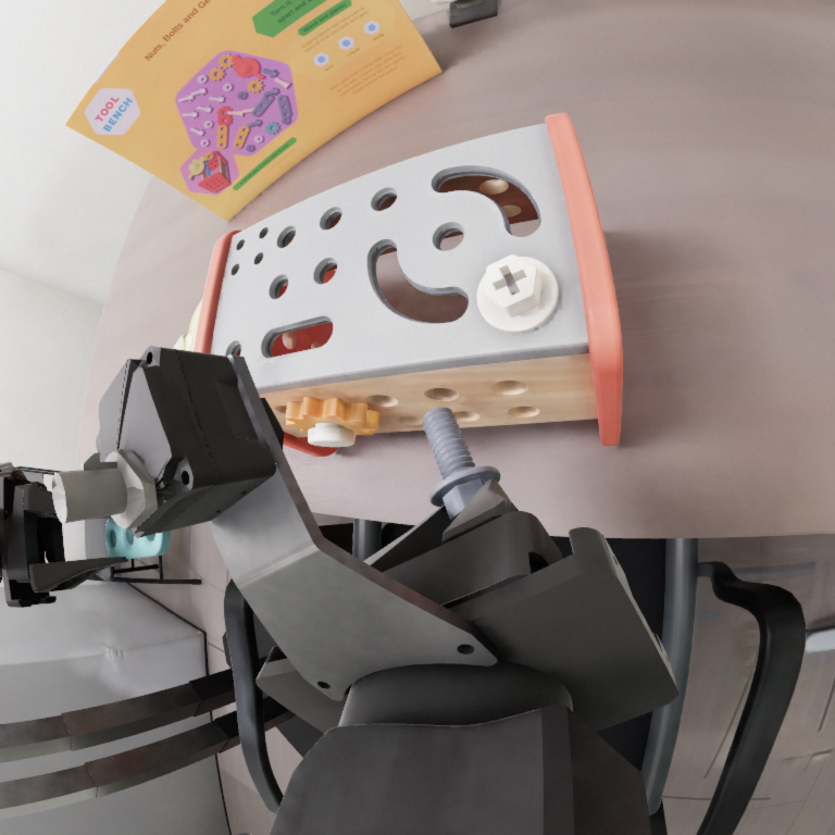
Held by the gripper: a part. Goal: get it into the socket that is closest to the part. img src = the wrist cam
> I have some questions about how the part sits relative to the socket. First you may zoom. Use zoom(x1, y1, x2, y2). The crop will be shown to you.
zoom(340, 370, 540, 570)
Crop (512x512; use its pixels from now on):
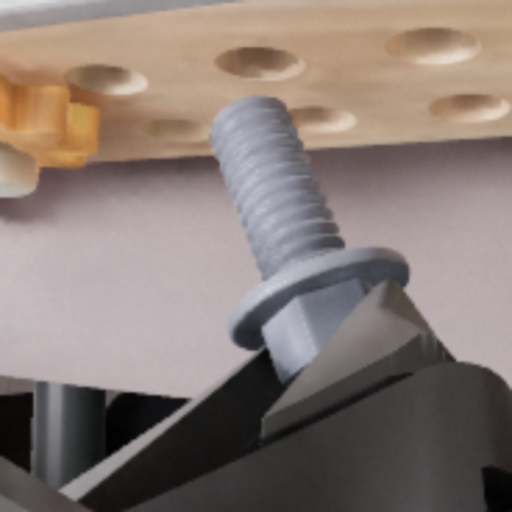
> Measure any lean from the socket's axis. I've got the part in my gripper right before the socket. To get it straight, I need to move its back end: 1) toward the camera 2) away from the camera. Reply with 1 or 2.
2
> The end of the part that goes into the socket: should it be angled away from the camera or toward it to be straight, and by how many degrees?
Toward the camera, 14.7°
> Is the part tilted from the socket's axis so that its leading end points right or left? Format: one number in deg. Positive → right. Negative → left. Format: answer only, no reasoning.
-21.8
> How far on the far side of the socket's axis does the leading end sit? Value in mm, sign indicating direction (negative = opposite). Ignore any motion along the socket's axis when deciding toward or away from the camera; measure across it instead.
-3.8
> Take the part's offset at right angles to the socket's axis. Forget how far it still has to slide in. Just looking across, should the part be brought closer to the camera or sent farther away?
farther away
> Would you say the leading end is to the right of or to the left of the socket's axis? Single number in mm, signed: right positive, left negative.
-1.8
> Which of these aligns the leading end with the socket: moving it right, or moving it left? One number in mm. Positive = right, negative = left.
1.8
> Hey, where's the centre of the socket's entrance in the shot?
[259, 64]
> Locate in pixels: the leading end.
[246, 113]
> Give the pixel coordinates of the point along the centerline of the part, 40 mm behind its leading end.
[320, 300]
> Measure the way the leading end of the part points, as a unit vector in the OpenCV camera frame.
[-0.29, -0.80, 0.53]
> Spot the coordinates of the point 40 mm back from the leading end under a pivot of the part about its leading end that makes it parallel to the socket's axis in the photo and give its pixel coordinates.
[231, 325]
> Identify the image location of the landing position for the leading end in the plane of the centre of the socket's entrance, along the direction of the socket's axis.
[250, 56]
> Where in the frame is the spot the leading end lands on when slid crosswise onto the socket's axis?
[256, 120]
